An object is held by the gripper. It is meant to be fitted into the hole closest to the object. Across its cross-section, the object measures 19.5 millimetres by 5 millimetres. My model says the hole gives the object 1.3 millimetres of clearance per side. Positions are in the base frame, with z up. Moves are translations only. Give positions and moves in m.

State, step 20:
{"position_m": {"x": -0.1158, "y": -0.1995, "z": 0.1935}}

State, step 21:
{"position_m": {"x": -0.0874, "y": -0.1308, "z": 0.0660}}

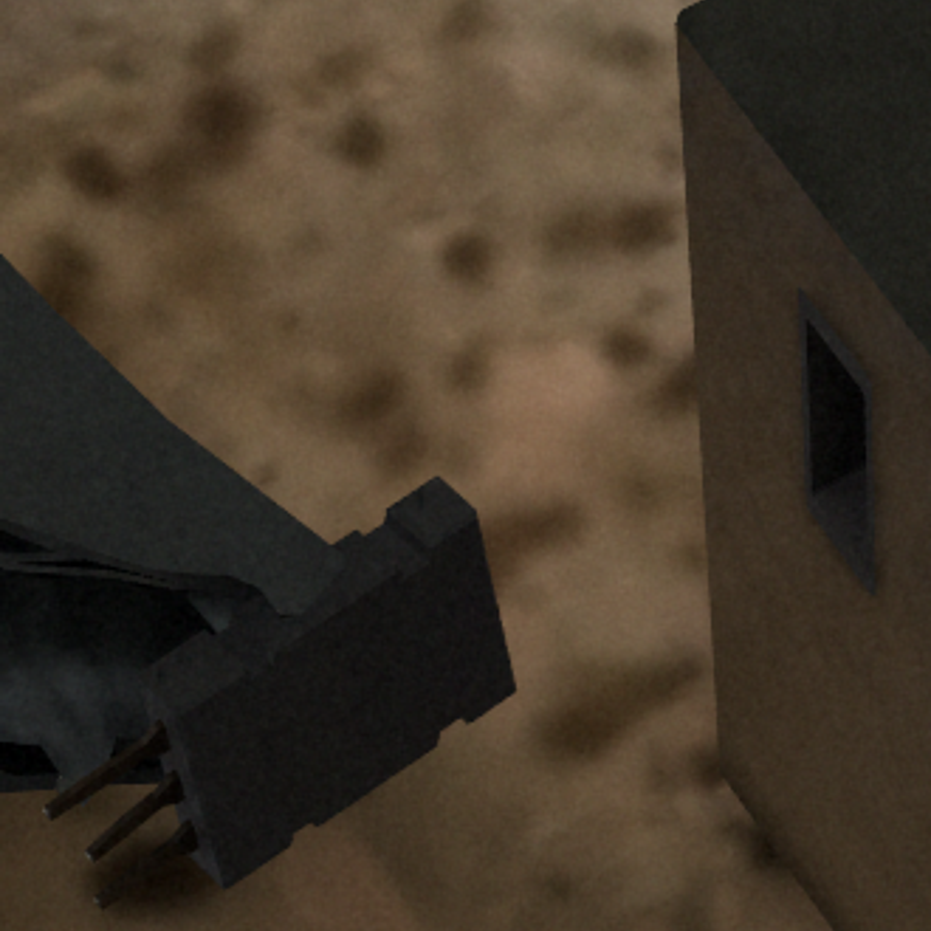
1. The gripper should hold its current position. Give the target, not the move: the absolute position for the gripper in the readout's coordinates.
{"x": -0.0874, "y": -0.1308, "z": 0.0660}
